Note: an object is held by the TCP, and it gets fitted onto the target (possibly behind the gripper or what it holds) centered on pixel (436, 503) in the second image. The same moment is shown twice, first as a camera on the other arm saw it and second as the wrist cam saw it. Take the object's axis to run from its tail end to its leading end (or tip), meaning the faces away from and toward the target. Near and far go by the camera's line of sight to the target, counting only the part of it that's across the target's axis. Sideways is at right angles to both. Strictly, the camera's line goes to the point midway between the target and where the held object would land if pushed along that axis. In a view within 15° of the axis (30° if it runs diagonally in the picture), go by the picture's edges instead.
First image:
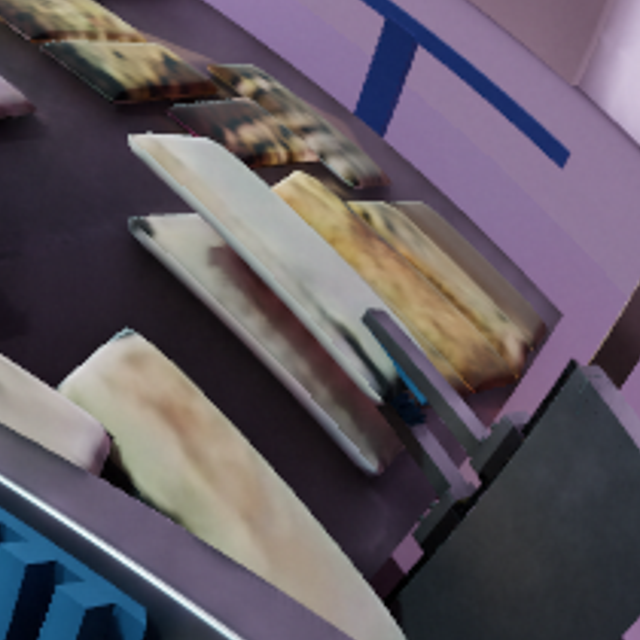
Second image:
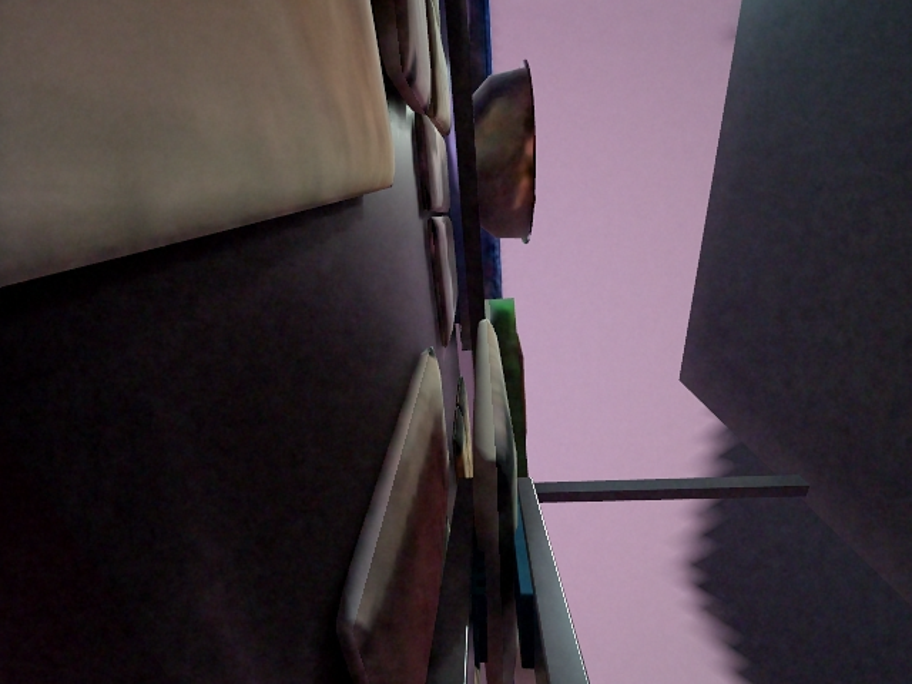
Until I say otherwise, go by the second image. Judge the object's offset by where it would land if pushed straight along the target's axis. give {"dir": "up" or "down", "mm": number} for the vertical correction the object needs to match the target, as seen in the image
{"dir": "down", "mm": 29.2}
